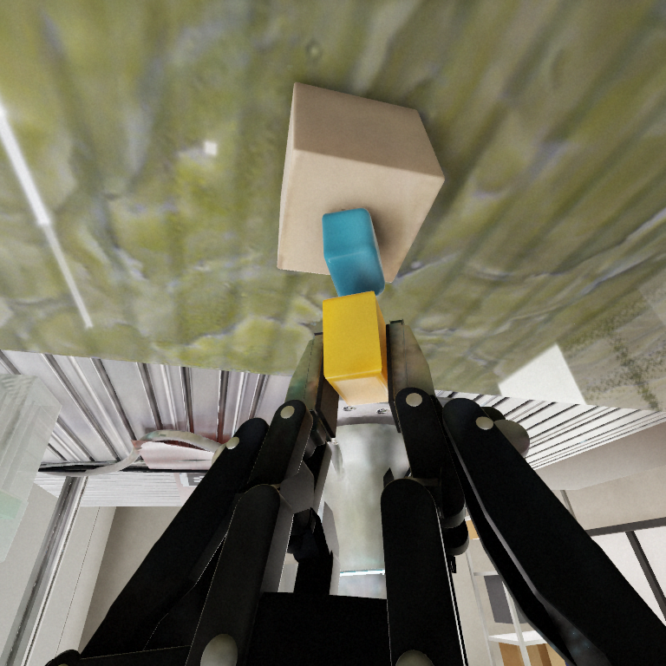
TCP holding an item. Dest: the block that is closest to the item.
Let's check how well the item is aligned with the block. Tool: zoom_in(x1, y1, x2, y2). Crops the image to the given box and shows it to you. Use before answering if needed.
zoom_in(260, 220, 490, 450)
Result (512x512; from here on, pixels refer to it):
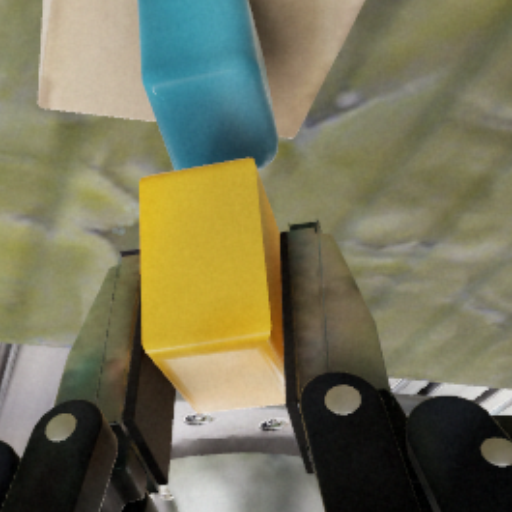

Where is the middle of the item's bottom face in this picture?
(216, 212)

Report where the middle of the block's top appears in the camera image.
(217, 136)

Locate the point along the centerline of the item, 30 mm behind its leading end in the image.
(227, 374)

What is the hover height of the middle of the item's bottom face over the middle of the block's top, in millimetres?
13.1 mm

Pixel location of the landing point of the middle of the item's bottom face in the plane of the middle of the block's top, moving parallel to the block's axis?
(209, 156)

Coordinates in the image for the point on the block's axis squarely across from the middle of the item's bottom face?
(224, 193)

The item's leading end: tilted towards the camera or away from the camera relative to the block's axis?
towards

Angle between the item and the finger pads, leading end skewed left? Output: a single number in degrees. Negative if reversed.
1

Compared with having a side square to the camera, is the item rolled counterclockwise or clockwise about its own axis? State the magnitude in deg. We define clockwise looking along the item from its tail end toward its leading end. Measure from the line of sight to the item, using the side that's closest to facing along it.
counterclockwise, 11°

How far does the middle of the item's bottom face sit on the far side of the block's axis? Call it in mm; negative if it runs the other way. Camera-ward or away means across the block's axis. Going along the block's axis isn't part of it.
5.0

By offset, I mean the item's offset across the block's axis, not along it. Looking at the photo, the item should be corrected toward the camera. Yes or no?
Yes
